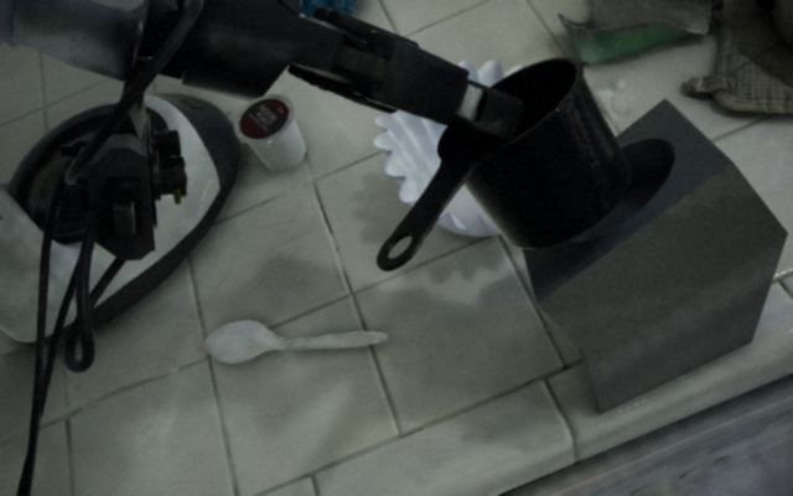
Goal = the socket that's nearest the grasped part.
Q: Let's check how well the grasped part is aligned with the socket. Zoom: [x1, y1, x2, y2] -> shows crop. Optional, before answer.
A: [420, 60, 750, 390]
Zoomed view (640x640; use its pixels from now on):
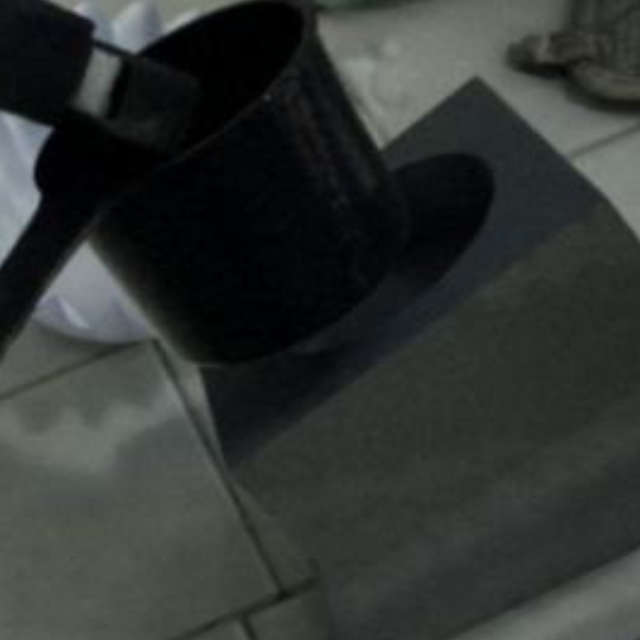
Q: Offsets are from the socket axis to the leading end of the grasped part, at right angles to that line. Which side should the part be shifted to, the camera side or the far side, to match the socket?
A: The far side, 16 mm.
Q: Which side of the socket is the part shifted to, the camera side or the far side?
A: The camera side, 16 mm.
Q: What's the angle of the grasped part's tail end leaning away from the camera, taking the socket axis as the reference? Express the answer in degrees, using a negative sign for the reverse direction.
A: -5
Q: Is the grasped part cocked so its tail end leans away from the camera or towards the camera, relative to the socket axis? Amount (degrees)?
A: 5° towards
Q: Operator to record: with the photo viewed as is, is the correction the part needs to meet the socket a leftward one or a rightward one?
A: Rightward
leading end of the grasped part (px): x=285, y=278
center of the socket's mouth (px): x=370, y=251
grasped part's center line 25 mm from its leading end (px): x=238, y=205
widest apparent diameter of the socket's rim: 285 px
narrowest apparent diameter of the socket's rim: 121 px
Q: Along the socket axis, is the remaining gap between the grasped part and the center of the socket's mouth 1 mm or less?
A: no
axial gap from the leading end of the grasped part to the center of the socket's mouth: 17 mm
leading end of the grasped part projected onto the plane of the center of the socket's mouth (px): x=325, y=323
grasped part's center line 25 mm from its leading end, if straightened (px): x=225, y=211
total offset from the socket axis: 26 mm
